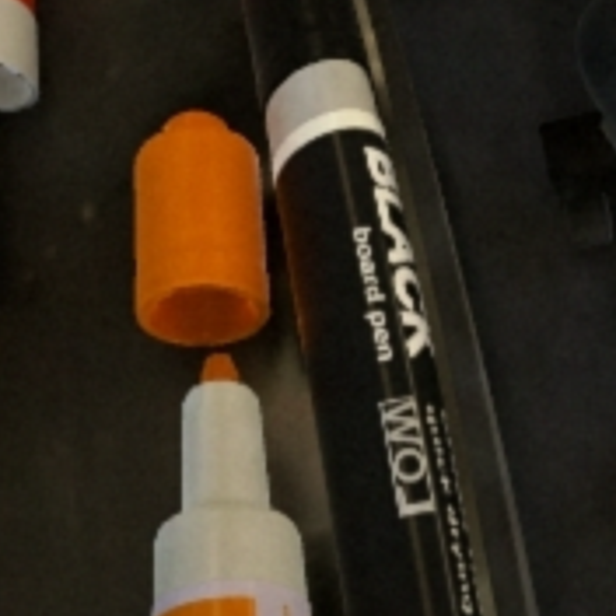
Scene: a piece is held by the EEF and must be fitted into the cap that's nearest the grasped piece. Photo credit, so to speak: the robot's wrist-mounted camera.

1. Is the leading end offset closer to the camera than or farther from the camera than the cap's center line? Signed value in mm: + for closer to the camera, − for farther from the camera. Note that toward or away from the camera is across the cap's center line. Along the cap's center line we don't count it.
5.0
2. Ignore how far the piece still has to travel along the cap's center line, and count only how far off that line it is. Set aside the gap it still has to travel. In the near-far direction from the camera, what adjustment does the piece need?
Move it farther from the camera.
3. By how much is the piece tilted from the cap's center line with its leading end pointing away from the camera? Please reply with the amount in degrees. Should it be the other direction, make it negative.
10
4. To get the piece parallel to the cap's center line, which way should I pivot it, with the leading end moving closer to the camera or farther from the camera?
closer
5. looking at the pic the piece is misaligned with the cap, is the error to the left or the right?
to the right
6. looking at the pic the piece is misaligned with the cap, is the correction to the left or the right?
to the left
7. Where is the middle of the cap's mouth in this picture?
(202, 316)
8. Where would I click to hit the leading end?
(218, 357)
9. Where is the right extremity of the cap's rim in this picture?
(255, 315)
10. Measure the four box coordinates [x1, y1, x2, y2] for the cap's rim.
[151, 291, 255, 340]
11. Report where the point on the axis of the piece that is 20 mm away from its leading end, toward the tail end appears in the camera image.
(223, 496)
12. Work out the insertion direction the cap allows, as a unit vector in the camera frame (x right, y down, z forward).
[-0.02, -0.88, 0.47]
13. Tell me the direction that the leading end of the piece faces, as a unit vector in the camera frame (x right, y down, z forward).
[-0.02, -0.78, 0.62]
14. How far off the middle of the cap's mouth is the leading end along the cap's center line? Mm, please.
8.4 mm
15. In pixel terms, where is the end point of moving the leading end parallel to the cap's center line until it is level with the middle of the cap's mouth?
(216, 298)
